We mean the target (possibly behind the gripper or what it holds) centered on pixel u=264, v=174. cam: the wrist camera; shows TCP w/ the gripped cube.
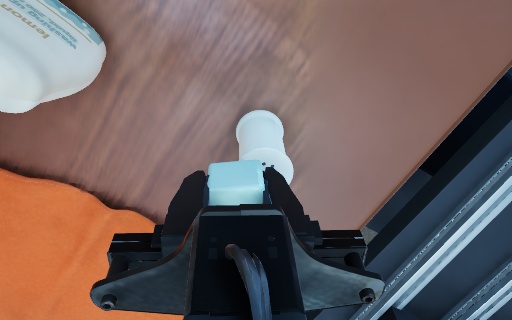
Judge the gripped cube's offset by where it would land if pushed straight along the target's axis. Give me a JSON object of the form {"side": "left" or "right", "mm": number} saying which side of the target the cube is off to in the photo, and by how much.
{"side": "left", "mm": 14}
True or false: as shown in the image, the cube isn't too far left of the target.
False
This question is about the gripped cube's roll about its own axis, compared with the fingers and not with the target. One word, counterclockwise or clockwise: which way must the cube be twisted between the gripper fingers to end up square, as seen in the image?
clockwise
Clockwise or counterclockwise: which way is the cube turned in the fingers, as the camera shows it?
counterclockwise
